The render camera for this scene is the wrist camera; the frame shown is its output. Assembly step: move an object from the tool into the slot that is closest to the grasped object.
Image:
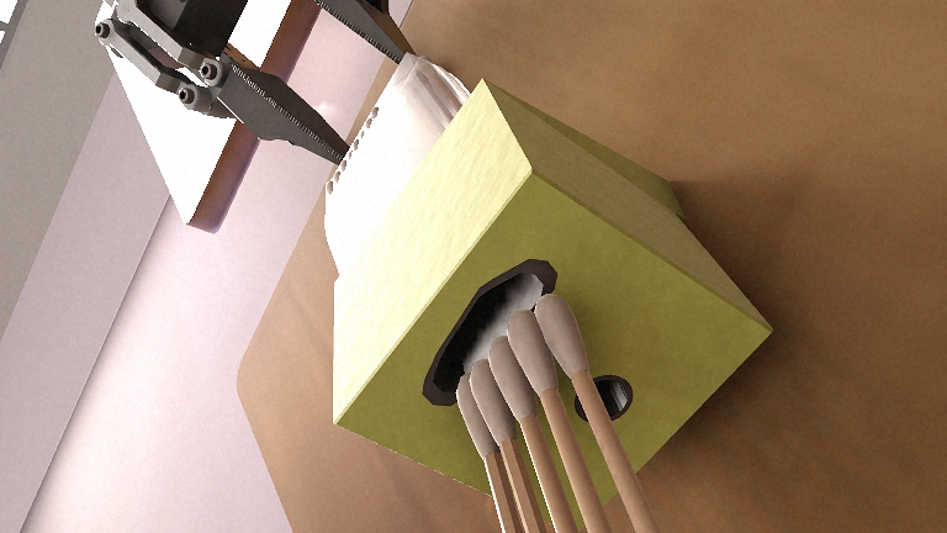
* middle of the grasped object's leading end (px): (502, 336)
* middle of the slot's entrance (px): (481, 332)
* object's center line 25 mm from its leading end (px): (557, 498)
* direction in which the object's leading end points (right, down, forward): [-0.21, -0.62, 0.75]
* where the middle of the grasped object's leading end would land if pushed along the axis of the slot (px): (498, 325)
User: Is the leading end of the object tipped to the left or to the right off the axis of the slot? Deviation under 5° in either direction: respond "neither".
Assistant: neither
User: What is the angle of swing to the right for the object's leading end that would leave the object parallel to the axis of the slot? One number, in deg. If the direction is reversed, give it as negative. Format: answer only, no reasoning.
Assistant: 1.3
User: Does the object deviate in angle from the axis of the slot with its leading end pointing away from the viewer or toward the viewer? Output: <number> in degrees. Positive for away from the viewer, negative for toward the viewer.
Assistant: -11.9
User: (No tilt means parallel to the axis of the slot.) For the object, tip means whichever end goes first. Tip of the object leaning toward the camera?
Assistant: Yes
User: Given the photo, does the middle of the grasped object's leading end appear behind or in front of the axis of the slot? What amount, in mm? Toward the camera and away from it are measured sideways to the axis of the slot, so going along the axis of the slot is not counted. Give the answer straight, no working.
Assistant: in front, 0.3 mm
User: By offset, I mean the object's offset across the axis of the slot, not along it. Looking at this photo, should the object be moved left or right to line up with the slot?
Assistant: It should be moved left.
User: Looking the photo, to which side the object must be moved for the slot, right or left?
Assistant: Left
